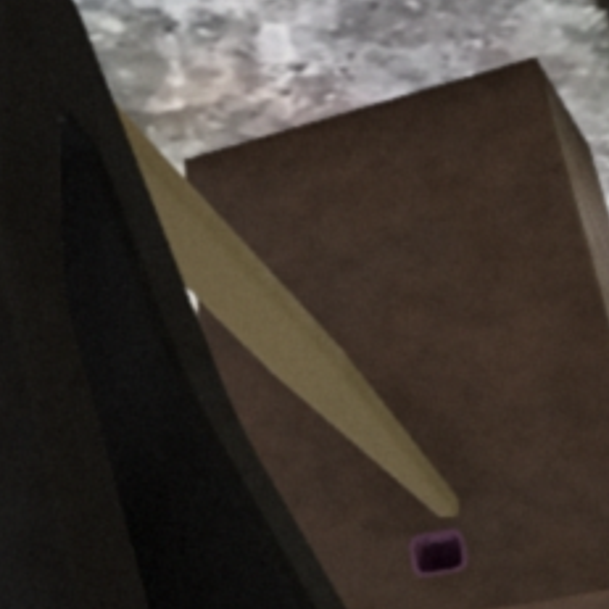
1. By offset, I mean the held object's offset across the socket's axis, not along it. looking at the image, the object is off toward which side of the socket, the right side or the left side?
the right side

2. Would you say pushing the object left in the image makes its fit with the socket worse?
No

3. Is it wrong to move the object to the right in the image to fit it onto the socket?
Yes

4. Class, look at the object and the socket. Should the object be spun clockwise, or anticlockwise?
anticlockwise

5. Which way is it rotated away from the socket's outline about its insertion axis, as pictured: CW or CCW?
CW

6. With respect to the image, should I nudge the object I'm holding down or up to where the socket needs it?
down
